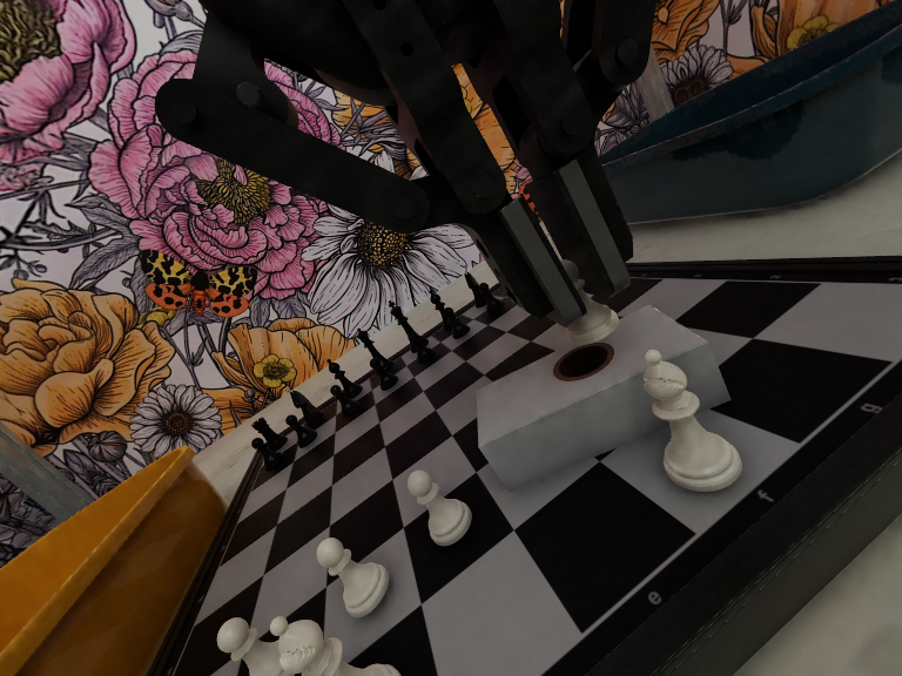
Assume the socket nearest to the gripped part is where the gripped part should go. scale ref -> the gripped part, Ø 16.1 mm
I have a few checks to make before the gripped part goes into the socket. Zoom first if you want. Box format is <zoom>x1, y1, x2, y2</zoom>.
<zoom>500, 250, 680, 430</zoom>
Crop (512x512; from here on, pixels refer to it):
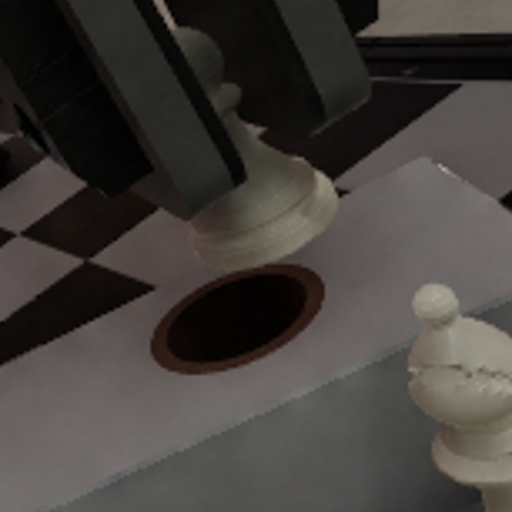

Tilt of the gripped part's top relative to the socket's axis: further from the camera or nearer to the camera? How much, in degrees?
1° nearer

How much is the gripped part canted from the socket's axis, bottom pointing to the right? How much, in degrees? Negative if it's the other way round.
1

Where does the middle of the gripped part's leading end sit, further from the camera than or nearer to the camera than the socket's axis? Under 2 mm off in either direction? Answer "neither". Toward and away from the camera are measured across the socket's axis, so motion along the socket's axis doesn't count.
Nearer

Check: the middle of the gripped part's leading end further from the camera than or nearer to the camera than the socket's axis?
Nearer

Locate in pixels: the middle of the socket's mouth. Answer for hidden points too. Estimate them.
[234, 317]

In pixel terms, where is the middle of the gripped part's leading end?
[267, 230]

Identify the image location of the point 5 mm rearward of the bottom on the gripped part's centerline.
[248, 194]

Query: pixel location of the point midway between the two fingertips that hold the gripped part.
[207, 89]

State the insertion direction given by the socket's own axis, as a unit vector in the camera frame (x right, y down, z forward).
[0.52, 0.80, 0.29]

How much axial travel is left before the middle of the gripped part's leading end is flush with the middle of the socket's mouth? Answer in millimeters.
13.6 mm

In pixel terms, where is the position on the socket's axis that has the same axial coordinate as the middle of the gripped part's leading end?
[188, 229]

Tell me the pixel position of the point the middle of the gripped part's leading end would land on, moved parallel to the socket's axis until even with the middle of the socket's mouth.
[315, 325]
